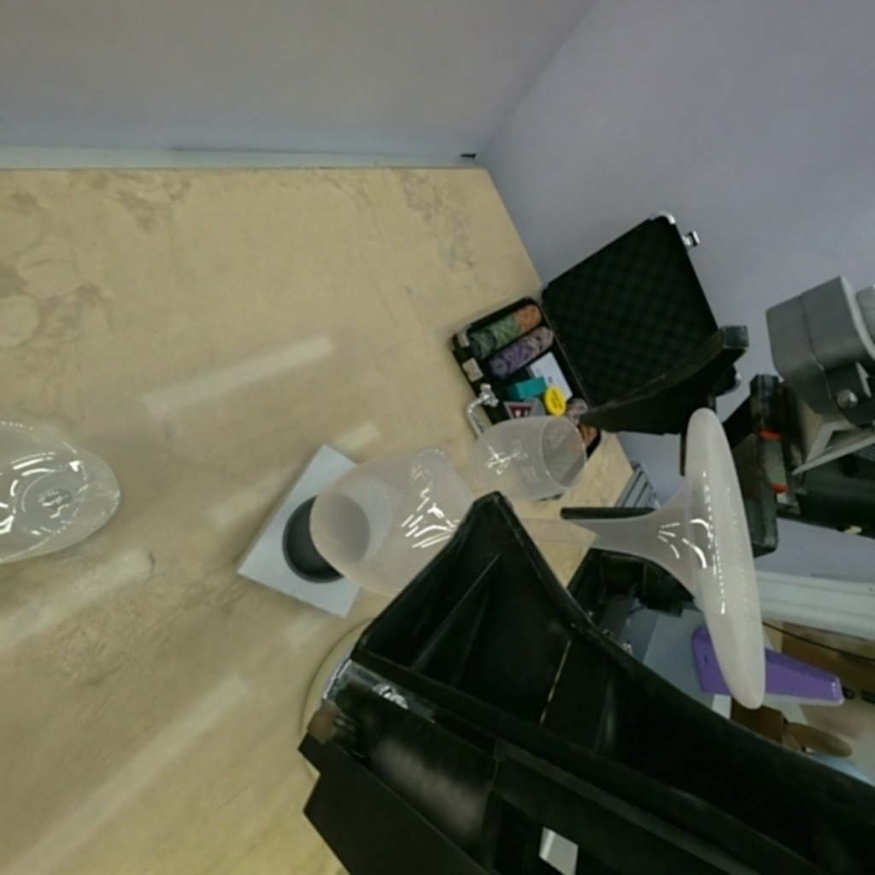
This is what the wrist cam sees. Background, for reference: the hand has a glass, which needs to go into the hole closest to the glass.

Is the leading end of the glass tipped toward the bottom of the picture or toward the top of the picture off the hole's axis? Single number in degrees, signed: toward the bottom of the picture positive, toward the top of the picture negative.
0
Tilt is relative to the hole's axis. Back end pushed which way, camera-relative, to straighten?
Toward the camera.
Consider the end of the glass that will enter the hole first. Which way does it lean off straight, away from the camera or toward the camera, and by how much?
Toward the camera, 9°
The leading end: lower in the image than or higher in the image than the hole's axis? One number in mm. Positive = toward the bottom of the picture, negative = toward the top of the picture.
-16
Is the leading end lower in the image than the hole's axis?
No
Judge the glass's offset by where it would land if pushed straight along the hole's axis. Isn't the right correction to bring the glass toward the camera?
No
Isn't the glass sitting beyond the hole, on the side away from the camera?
No
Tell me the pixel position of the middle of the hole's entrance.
(329, 536)
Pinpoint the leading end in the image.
(354, 518)
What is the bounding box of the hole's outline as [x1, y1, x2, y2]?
[286, 496, 366, 579]
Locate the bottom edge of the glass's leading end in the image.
(345, 566)
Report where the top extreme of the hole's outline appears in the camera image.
(336, 497)
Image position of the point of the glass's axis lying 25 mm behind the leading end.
(374, 519)
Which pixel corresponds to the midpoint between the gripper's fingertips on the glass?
(514, 507)
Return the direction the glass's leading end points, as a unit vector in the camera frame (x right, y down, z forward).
[-0.69, 0.15, 0.71]
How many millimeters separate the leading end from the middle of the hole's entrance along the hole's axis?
Can't tell exactly at this size: about 90 to 124 mm. A closer look would help.
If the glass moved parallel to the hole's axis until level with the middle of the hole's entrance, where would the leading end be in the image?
(317, 517)
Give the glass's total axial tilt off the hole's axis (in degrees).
9
